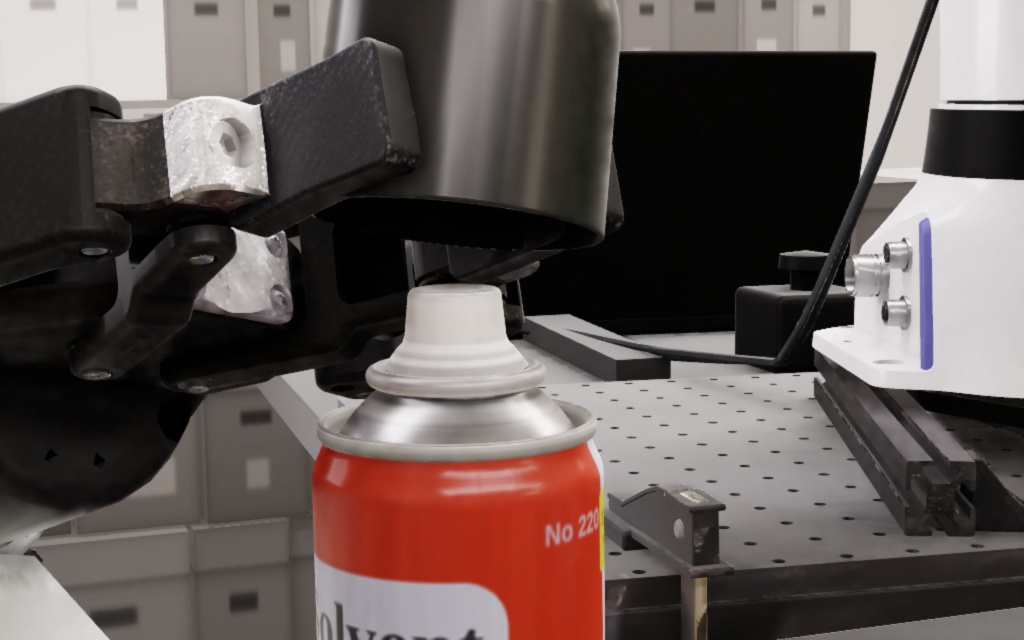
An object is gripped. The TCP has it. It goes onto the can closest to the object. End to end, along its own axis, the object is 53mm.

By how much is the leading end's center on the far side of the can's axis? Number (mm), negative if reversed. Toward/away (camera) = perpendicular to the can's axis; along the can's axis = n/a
-3.4
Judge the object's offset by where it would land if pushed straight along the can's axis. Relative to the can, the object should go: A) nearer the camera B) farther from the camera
B
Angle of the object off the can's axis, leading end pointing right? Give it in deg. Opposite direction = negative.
-7
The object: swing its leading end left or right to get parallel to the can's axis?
Right
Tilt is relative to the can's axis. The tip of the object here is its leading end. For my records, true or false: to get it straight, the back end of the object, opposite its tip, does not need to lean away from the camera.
True
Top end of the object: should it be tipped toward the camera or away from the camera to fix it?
toward
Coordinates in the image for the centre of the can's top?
(454, 288)
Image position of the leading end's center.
(454, 225)
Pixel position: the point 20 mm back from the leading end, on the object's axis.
(465, 113)
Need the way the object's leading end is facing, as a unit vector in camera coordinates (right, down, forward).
[-0.10, 0.99, -0.10]
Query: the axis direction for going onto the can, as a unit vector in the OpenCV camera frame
[0.02, 0.99, 0.13]
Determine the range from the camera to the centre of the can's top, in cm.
31.8 cm
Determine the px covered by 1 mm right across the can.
5.6
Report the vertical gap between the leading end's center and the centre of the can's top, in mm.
11.4
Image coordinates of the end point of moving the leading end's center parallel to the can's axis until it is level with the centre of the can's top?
(455, 290)
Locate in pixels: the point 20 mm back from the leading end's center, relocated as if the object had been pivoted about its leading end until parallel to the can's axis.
(451, 110)
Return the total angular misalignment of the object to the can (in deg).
15
